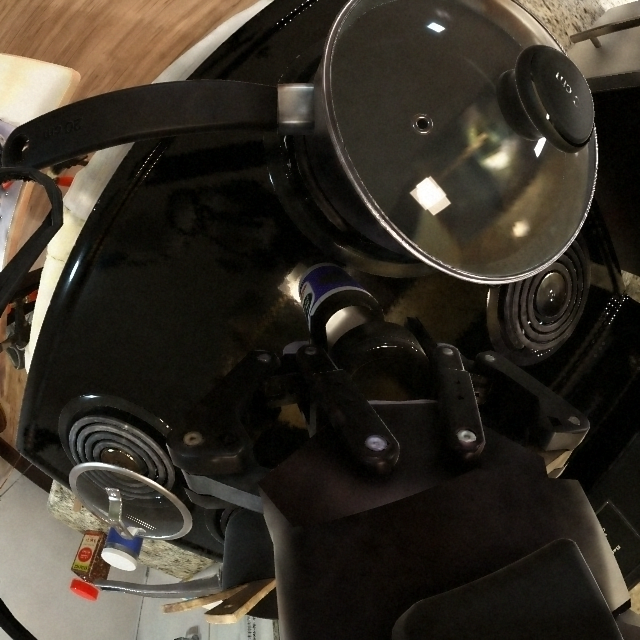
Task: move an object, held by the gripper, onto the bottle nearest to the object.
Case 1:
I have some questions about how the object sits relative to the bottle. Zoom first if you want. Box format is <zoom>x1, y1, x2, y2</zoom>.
<zoom>280, 280, 440, 440</zoom>
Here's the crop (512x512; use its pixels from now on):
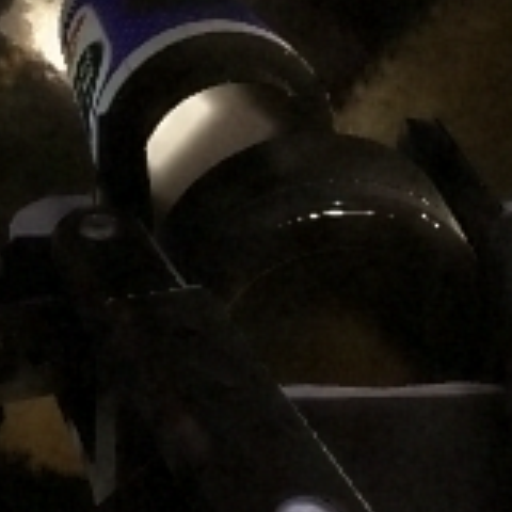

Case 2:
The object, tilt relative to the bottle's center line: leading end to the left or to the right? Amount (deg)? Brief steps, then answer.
Leading end at x=302, y=267
10 mm back along its center line: x=316, y=309
If it were straight, that would be at x=324, y=302
The difference has a component of 7.2 px to the left
At about 7.1 px/mm, that's 7.2 / 7.1 = 1.0 mm
Its rear end leans asin(1.0 / 10) = 6° that way, so its leading end points to the right
Answer: 6 deg right

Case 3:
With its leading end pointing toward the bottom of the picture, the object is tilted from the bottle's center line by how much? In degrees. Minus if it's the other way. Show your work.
Leading end at x=302, y=267
10 mm back along its center line: x=316, y=309
If it were straight, that would be at x=324, y=302
The difference has a component of 7.0 px toward the bottom of the picture
At about 6.45 px/mm, that's 7.0 / 6.45 = 1.1 mm
Its rear end leans asin(1.1 / 10) = 6° that way, so its leading end points toward the top of the picture
Answer: -6

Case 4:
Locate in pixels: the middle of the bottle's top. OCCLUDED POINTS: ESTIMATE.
x=235, y=175

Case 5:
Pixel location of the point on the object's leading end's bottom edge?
x=288, y=384

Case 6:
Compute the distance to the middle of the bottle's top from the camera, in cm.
17.4 cm

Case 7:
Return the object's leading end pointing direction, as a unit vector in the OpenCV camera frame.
[-0.04, -0.45, 0.89]

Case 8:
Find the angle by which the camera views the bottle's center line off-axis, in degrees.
27

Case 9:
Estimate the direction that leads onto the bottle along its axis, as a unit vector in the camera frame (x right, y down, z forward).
[-0.14, -0.35, 0.93]

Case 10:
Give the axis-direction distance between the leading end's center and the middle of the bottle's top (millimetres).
34.0

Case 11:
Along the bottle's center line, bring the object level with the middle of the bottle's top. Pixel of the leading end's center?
x=244, y=174
